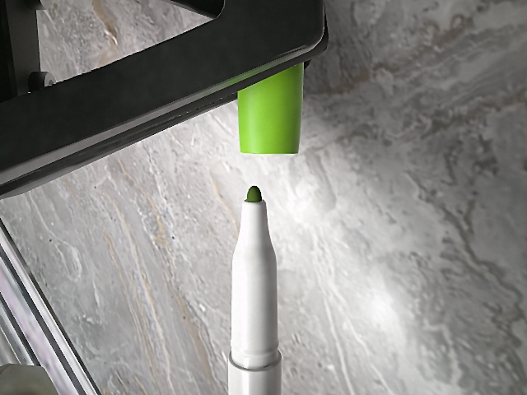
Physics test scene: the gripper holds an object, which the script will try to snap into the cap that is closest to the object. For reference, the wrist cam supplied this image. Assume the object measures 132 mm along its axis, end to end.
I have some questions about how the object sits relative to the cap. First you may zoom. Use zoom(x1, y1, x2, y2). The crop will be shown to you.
zoom(140, 90, 410, 360)
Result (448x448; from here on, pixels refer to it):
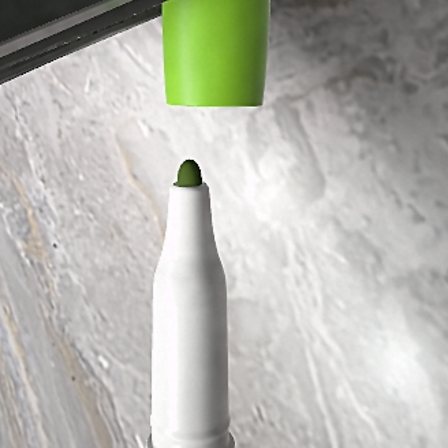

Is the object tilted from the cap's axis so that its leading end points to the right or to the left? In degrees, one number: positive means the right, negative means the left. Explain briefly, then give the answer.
Leading end at [189, 158]
30 mm back along its center line: [190, 422]
If it were straight, that would be at [186, 433]
The difference has a component of 3.3 px to the right
At about 9.08 px/mm, that's 3.3 / 9.08 = 0.4 mm
Its rear end leans asin(0.4 / 30) = 1° that way, so its leading end points to the left
So: -1

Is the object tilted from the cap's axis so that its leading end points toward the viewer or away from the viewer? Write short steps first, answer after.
Leading end at [189, 158]
30 mm back along its center line: [190, 422]
If it were straight, that would be at [186, 433]
The difference has a component of 10.6 px away from the viewer
At about 4.13 px/mm, that's 10.6 / 4.13 = 2.6 mm
Its rear end leans asin(2.6 / 30) = 5° that way, so its leading end points toward the viewer
So: Toward
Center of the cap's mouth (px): [214, 104]
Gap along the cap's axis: 5.3 mm
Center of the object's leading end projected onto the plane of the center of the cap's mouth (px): [190, 107]
